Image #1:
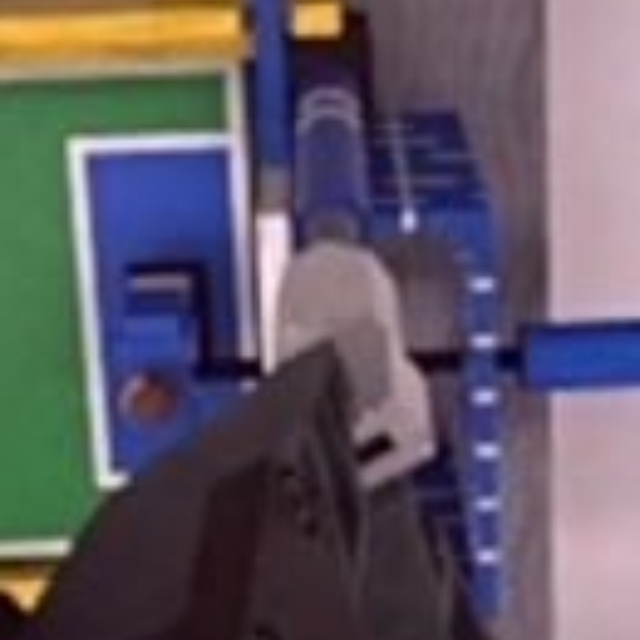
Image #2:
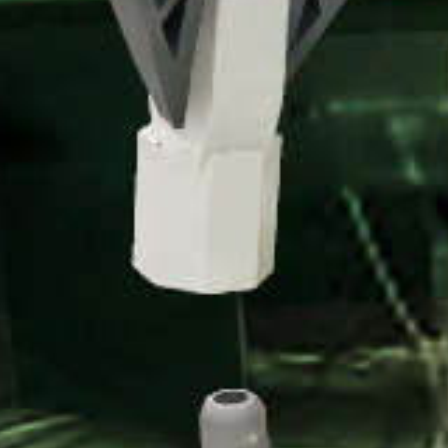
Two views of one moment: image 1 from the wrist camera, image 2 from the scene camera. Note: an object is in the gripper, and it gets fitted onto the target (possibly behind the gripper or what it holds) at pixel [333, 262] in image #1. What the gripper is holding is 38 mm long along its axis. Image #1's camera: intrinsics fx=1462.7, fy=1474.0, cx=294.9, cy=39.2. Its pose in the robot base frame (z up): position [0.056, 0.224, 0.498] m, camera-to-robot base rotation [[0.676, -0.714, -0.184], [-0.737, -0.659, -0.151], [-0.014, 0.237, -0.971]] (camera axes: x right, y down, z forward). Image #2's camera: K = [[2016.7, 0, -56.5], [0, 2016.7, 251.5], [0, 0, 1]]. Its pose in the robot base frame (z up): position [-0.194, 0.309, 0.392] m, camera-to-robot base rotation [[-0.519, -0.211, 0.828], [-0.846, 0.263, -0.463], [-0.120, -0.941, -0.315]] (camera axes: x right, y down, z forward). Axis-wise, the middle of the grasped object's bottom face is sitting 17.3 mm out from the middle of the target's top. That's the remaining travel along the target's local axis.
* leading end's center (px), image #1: (333, 295)
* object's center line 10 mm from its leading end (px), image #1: (335, 334)
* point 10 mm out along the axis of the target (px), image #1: (334, 289)
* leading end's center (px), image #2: (202, 270)
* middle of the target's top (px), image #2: (230, 397)
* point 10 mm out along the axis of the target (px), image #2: (224, 324)
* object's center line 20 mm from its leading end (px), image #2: (210, 115)
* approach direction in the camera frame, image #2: [0.12, 0.94, 0.32]
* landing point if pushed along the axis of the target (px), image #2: (213, 398)
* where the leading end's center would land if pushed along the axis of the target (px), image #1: (332, 248)
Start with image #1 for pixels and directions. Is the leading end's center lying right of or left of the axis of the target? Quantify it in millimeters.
0.1 mm left
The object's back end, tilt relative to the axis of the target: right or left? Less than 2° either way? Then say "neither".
neither
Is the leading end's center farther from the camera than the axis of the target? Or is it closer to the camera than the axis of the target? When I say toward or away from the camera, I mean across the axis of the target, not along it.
closer
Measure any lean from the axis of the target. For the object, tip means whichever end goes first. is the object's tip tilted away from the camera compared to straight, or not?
no
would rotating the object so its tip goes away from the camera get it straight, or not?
yes
